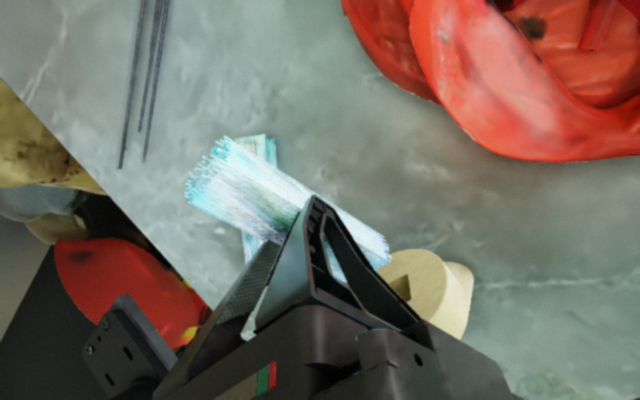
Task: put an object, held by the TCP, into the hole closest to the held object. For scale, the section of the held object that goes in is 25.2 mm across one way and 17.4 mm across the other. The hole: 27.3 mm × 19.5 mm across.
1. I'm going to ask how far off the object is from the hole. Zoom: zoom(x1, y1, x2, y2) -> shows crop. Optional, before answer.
zoom(180, 50, 480, 350)
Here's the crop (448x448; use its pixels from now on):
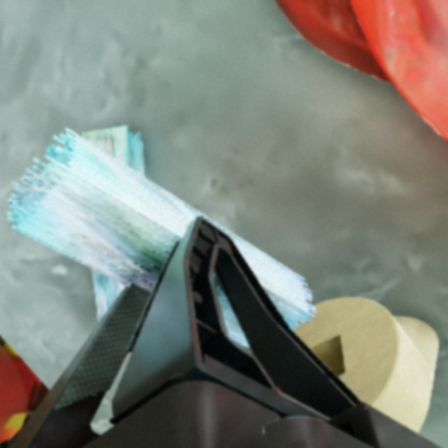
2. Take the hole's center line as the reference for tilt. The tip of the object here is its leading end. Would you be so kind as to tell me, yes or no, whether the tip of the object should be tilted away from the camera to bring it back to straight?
No
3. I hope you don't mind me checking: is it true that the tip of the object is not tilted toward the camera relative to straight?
Yes
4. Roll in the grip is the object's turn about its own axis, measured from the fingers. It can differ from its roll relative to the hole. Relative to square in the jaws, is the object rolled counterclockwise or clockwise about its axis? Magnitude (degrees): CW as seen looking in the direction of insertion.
0°
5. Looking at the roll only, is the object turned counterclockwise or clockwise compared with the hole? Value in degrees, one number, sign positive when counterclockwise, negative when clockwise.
0
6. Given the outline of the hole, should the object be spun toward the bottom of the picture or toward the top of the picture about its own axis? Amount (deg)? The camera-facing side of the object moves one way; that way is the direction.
0°
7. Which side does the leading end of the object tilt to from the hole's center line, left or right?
Right
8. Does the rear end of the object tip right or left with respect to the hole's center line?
Left
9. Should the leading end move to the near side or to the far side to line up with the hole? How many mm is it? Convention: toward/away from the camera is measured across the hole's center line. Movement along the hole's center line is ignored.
Near side, 2.6 mm
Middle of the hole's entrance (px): [309, 368]
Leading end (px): [285, 318]
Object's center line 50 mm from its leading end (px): [176, 256]
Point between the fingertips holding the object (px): [185, 261]
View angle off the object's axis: 47°
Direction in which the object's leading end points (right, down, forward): [0.72, 0.46, 0.52]
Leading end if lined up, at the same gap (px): [277, 331]
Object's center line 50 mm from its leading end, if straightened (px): [196, 213]
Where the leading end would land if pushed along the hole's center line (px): [317, 355]
